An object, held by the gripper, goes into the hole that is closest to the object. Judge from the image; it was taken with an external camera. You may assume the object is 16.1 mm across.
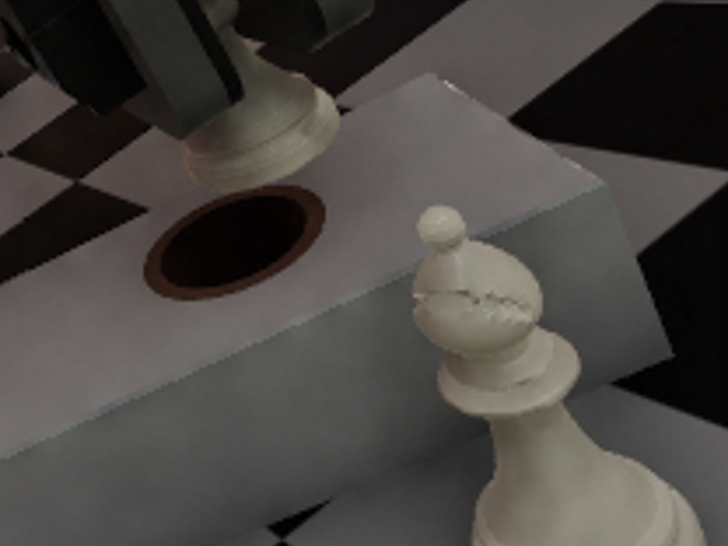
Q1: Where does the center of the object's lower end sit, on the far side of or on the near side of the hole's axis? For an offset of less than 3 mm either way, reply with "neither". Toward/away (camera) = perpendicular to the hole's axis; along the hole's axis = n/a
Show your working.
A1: Leading end at (265, 150), hole at (230, 240)
Gap along the axis ≈ 13.6 mm
Pushed straight in, it lands at (315, 249)
Its miss has a component of 41.9 px to the near side
Scale that way ≈ 4.51 px/mm
Offset = 41.9 / 4.51 = 9.3 mm
Answer: Near side
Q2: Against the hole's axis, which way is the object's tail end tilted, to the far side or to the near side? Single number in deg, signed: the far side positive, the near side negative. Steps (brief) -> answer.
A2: If it were straight, the object would be seen about 64° from end-on
It's seen about 63° from end-on
Its tail end leans 64 - 63 = 1° to the near side, so its leading end points to the far side
Answer: -1
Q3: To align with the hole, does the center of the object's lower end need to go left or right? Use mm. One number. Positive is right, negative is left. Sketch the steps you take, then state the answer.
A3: Leading end at (265, 150), hole at (230, 240)
Gap along the axis ≈ 13.6 mm
Pushed straight in, it lands at (315, 249)
Its miss has a component of 71.1 px right
Scale that way ≈ 9.09 px/mm
Offset = 71.1 / 9.09 = 7.8 mm
Answer: -7.8
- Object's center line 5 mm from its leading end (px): (246, 112)
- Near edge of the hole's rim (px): (247, 277)
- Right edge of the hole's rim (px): (304, 208)
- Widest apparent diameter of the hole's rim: 156 px
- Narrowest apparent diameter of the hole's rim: 76 px
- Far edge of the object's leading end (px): (249, 121)
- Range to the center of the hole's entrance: 14.2 cm
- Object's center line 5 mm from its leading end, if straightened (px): (246, 111)
